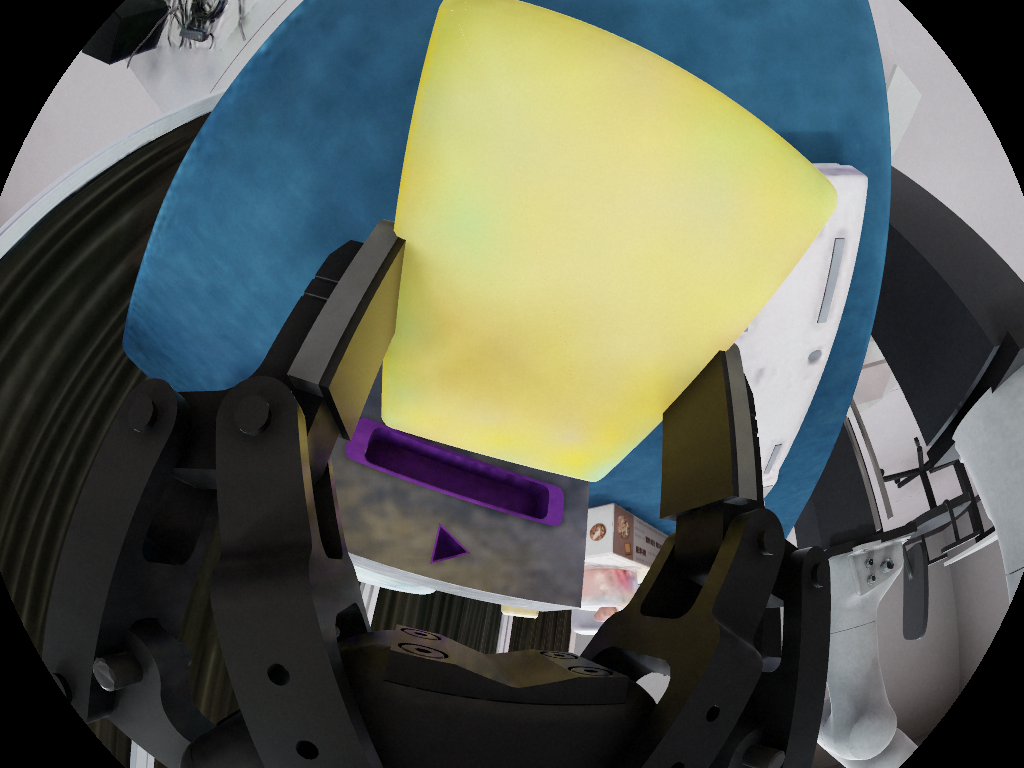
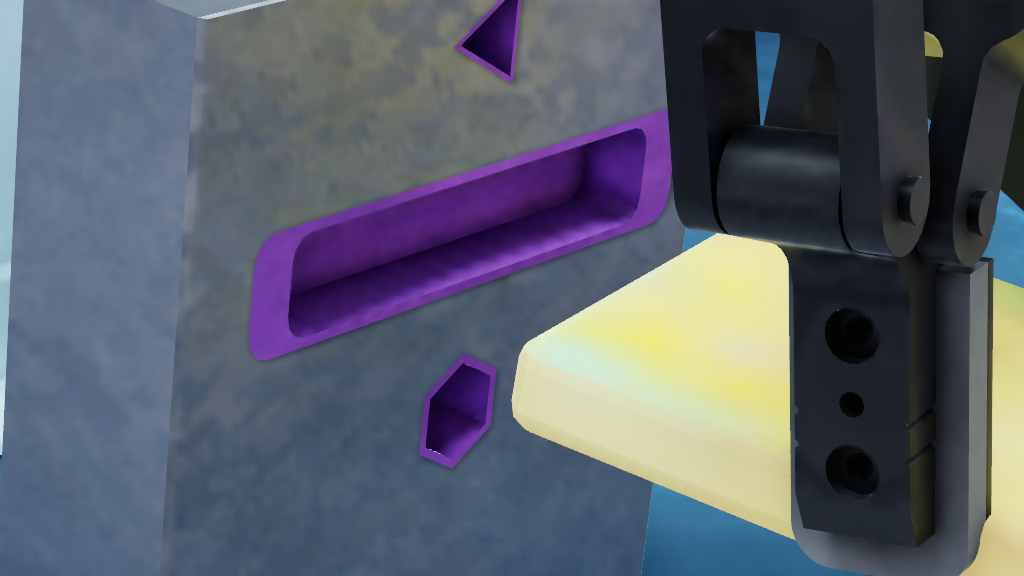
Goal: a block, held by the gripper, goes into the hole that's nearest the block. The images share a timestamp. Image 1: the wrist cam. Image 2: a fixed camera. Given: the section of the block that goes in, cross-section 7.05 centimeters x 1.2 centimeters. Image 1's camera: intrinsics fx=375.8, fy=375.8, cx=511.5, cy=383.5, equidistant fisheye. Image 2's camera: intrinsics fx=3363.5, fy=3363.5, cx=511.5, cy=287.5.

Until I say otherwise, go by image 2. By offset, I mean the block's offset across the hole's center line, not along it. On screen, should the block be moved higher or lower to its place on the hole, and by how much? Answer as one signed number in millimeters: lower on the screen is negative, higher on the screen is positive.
+1 mm

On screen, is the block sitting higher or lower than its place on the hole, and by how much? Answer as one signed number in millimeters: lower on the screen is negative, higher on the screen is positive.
-1 mm

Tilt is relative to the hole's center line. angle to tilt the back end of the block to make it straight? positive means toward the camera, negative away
+9°

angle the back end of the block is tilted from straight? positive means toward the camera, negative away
-9°
